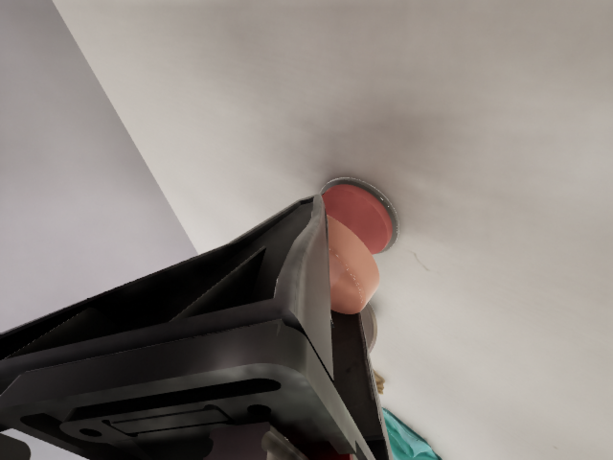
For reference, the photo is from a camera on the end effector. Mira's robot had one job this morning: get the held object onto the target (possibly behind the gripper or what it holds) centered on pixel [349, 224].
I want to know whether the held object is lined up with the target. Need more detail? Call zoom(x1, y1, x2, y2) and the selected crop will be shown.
zoom(310, 170, 520, 380)
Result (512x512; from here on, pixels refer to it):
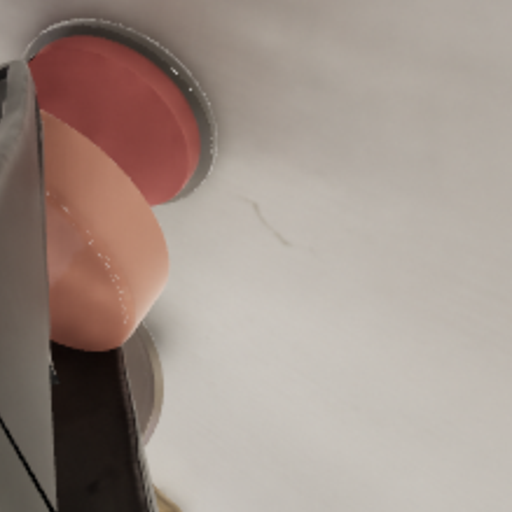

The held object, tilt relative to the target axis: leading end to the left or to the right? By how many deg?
right, 1°

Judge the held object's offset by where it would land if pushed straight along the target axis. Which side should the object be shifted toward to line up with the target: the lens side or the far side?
the far side

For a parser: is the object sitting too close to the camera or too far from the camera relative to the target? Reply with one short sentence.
It is too close to the camera.
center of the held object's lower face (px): [45, 208]
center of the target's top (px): [95, 134]
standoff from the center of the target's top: 29.8 mm
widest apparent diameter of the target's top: 200 px
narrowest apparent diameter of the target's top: 126 px
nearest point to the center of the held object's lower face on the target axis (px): [24, 213]
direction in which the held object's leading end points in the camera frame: [0.62, -0.60, 0.51]
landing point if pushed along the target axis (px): [117, 126]
